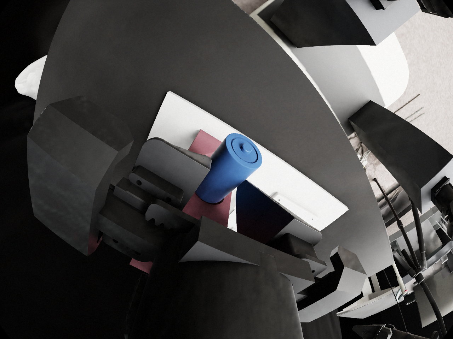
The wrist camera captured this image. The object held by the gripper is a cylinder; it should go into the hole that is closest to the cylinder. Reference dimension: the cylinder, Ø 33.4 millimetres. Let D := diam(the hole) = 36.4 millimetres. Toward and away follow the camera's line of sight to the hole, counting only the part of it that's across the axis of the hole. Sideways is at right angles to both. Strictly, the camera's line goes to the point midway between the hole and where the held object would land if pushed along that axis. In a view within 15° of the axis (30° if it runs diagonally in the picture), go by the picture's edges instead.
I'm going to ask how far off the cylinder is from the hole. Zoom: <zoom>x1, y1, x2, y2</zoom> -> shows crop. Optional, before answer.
<zoom>150, 120, 280, 250</zoom>
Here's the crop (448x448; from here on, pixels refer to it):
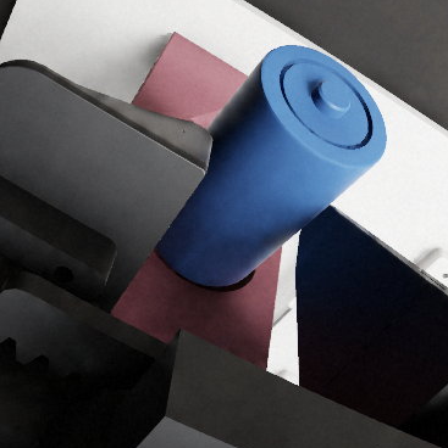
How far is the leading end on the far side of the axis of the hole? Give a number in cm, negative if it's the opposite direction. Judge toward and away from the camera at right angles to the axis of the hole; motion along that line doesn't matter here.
-0.27
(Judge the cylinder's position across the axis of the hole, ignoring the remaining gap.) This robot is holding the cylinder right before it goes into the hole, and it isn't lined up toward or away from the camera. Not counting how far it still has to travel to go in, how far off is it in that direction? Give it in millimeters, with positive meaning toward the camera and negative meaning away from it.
+2.7 mm
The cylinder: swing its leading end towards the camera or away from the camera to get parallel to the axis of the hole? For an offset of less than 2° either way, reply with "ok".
Towards
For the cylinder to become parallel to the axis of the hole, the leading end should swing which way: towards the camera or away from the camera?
Towards
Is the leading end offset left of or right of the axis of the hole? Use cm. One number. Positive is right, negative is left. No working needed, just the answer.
-0.06
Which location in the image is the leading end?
(203, 231)
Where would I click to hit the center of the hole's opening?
(201, 237)
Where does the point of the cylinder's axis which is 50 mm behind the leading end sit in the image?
(308, 123)
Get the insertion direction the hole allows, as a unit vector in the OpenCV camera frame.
[-0.54, 0.67, 0.52]
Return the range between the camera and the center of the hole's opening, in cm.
18.2 cm
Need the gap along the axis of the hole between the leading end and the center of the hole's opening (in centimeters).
0.41 cm
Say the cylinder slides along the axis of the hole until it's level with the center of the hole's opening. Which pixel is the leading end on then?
(196, 240)
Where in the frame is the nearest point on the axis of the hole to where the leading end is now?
(208, 228)
